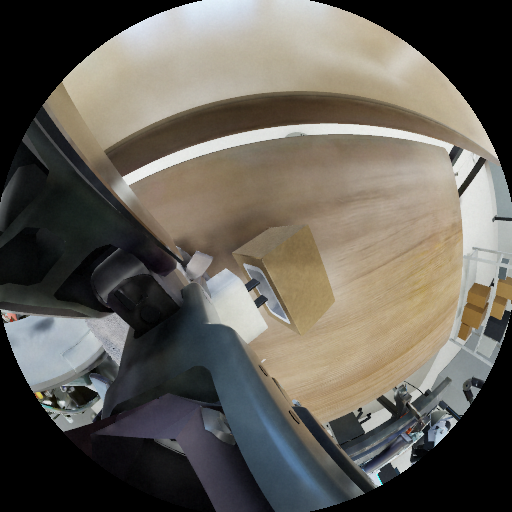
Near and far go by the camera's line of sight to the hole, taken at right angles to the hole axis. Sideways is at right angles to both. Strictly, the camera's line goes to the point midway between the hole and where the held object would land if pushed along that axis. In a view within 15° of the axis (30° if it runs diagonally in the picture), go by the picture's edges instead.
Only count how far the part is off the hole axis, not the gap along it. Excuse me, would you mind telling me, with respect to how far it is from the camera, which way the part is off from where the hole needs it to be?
Too near the camera

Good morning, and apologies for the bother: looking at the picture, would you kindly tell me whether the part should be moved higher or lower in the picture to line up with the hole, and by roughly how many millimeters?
Lower, by 4.6 mm

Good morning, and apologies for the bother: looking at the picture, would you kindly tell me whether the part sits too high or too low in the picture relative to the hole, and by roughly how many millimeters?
Too high, by 4.6 mm
